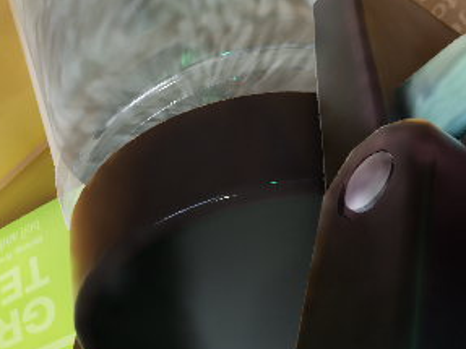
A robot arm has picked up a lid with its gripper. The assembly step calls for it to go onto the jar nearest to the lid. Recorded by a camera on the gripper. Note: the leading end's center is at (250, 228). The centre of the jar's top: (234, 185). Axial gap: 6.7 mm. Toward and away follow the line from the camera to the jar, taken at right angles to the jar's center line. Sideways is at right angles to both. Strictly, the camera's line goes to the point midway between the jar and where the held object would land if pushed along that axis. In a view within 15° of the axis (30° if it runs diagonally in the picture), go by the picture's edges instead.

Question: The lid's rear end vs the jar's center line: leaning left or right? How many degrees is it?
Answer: Left, 8 degrees
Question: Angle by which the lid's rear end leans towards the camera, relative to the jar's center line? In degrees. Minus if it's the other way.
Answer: 8
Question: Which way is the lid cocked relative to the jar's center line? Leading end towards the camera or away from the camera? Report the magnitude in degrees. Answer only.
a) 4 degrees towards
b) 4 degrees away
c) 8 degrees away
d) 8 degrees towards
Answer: c
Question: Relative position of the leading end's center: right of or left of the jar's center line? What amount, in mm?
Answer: Left, 0.4 mm
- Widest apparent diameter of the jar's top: 348 px
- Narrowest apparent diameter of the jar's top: 193 px
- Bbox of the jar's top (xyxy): [67, 53, 397, 280]
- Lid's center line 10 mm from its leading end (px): (266, 295)
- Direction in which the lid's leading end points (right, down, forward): [-0.08, -0.77, 0.63]
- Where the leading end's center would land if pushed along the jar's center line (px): (232, 186)
